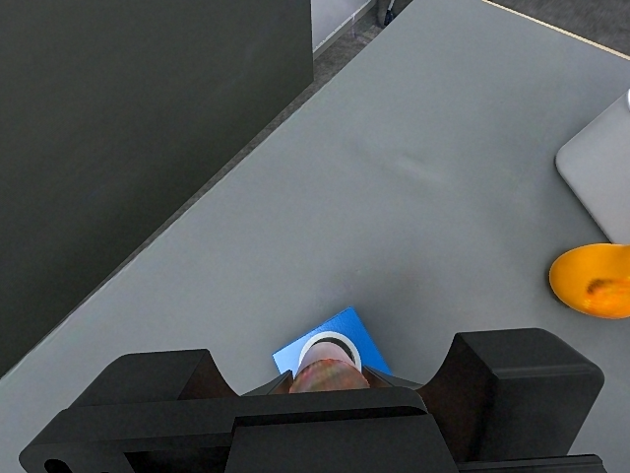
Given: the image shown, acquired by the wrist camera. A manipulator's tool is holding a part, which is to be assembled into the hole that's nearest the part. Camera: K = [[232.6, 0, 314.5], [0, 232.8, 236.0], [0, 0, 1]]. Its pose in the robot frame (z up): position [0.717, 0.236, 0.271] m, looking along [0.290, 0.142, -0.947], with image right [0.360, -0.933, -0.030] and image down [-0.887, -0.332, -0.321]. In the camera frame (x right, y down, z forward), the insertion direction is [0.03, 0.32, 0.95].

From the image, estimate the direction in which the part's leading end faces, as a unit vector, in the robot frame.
[-0.02, 0.00, -1.00]

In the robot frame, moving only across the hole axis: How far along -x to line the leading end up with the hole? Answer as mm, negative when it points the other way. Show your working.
Move right ≈ 3.5 mm, along [0.36, -0.93, 0.00]
Move toward the bottom of the picture ≈ -3.1 mm, along [-0.93, -0.36, 0.00]
x: 3.5 × 0.36 + -3.1 × -0.93 = 4.1 mm
=> -4.1

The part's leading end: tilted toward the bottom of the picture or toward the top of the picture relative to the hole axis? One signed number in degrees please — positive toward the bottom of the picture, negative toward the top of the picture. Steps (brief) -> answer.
Leading end at (326, 369)
50 mm back along its center line: (327, 384)
If it were straight, that would be at (327, 386)
The difference has a component of 1.3 px toward the top of the picture
At about 1.73 px/mm, that's 1.3 / 1.73 = 0.8 mm
Its rear end leans asin(0.8 / 50) = 1° that way, so its leading end points toward the bottom of the picture
=> +1

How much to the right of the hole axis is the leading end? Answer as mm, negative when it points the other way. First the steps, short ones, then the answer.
Leading end at (326, 369), hole at (329, 365)
Gap along the axis ≈ 2.0 mm
Pushed straight in, it lands at (325, 368)
Its miss has a component of 4.0 px left
Scale that way ≈ 1.14 px/mm
Offset = 4.0 / 1.14 = 3.5 mm
=> -3.5

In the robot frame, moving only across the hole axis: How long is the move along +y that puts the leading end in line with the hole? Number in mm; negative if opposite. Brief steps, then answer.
Move right ≈ 3.5 mm, along [0.36, -0.93, 0.00]
Move toward the bottom of the picture ≈ -3.1 mm, along [-0.93, -0.36, 0.00]
y: 3.5 × -0.93 + -3.1 × -0.36 = -2.1 mm
=> -2.1

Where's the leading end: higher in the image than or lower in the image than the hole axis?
Lower

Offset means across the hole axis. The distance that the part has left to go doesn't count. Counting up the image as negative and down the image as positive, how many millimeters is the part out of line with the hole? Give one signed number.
+3.1 mm

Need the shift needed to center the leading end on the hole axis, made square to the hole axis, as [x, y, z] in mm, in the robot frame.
[4.2, -2.2, 0.0]

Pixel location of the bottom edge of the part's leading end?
(326, 399)

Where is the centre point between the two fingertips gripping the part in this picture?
(325, 373)

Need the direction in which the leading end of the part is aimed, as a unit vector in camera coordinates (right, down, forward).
[0.02, 0.33, 0.94]

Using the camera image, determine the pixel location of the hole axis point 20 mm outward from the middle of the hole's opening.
(330, 370)
